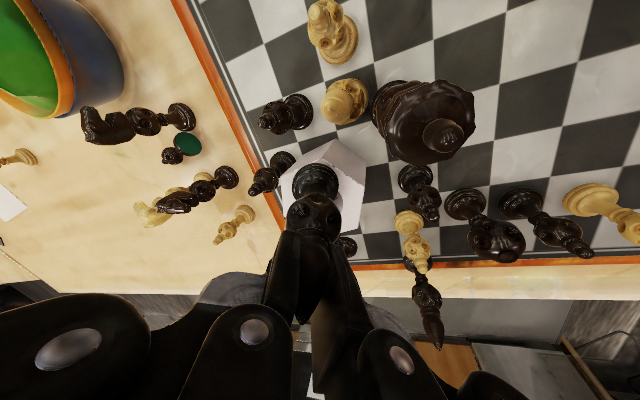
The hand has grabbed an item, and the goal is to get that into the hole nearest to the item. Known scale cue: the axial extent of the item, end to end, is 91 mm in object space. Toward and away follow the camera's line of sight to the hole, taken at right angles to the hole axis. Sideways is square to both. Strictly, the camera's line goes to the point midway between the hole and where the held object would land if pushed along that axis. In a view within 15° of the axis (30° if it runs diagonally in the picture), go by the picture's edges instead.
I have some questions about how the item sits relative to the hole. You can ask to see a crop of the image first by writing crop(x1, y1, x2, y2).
crop(60, 70, 360, 370)
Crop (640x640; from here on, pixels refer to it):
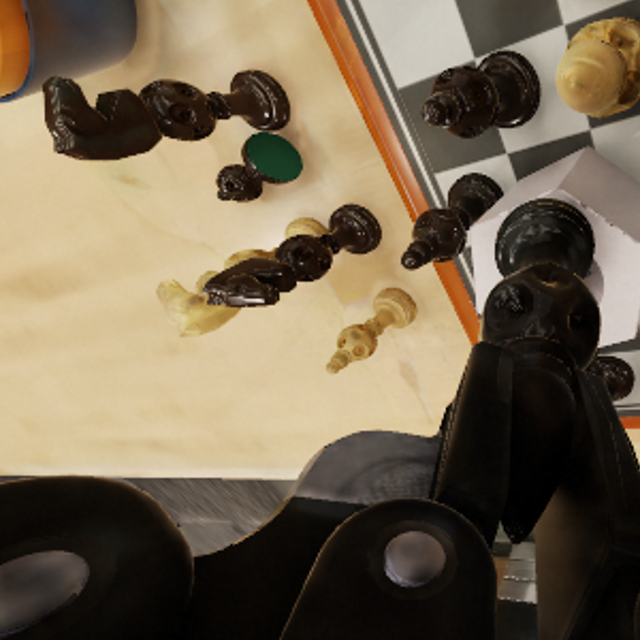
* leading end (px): [546, 245]

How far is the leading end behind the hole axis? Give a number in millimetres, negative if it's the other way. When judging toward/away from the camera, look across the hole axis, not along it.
-15.5
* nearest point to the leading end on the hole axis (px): [551, 292]
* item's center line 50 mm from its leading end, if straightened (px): [490, 342]

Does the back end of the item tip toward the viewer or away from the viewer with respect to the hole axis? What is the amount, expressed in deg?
toward, 7°
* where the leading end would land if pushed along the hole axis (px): [549, 238]
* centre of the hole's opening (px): [554, 284]
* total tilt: 12°
